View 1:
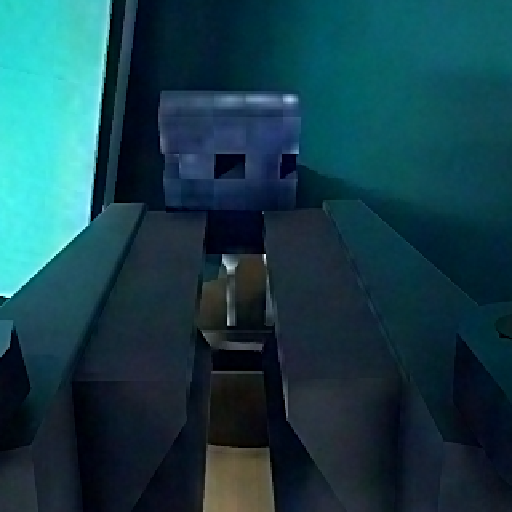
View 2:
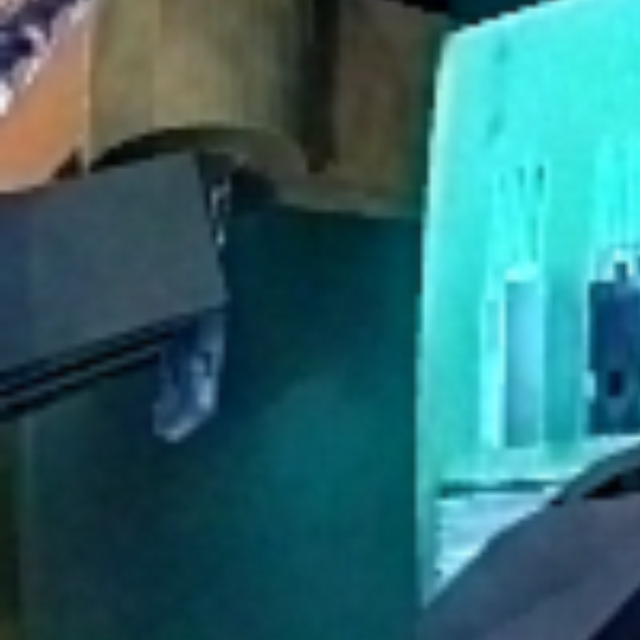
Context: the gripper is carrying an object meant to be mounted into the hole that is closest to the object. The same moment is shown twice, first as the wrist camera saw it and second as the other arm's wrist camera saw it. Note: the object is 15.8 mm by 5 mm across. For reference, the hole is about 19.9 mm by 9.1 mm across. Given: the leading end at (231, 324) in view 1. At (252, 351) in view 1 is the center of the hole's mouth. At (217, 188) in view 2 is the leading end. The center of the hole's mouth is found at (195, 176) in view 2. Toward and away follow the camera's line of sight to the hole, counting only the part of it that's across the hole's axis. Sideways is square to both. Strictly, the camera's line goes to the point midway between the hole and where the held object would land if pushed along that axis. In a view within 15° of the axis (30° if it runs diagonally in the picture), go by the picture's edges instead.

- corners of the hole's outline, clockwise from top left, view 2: (148, 196), (199, 149), (244, 156), (191, 202)
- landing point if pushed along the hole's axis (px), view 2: (217, 171)
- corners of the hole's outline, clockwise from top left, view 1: (186, 332), (321, 333), (322, 371), (180, 370)
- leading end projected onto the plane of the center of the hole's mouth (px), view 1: (231, 339)
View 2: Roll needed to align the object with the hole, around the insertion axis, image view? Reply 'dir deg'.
cw 2
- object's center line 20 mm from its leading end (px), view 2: (197, 314)
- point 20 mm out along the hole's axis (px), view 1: (249, 227)
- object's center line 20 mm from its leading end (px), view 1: (230, 217)
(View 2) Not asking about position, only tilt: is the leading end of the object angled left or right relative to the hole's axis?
right
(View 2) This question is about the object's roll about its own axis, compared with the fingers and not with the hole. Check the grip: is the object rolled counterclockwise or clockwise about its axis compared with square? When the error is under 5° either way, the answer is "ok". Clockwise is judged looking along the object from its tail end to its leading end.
ok
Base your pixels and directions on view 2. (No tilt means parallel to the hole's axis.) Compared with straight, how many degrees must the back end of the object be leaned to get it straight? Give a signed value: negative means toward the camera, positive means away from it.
+4°
